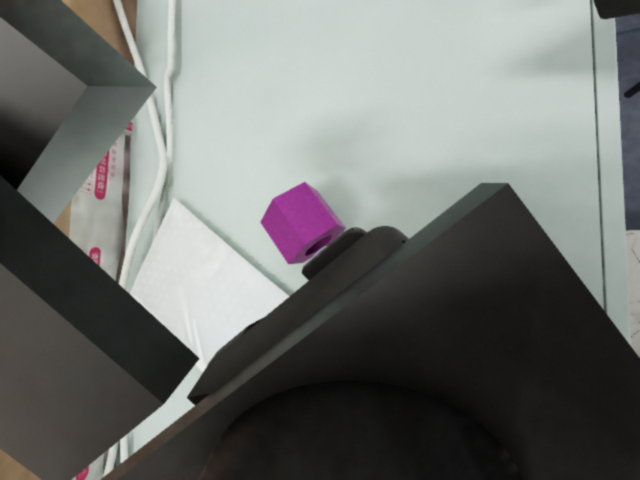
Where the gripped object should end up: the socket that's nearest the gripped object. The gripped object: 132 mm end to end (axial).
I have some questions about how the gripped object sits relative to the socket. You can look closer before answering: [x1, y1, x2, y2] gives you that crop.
[270, 210, 370, 310]
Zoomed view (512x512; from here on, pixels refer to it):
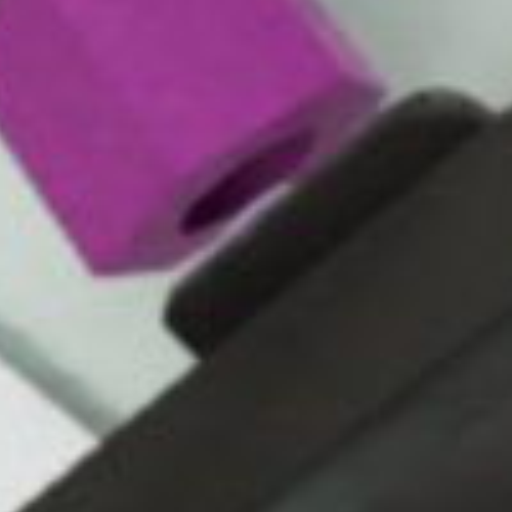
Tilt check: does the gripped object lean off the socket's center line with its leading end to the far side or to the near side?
far side
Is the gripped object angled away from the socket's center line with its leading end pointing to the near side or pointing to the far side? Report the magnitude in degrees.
far side, 7°
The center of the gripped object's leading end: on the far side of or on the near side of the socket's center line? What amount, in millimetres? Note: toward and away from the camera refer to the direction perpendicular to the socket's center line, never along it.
Unclear from this view: probably between 2.0 mm to the near side and 10.0 mm to the far side. I'd look again from closer, or from another side.
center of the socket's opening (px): [248, 183]
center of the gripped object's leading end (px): [264, 208]
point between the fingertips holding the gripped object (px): [385, 370]
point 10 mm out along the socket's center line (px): [296, 249]
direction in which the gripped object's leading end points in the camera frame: [-0.55, -0.76, 0.36]
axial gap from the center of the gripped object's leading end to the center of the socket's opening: 3.7 mm
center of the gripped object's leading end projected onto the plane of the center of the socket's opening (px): [247, 184]
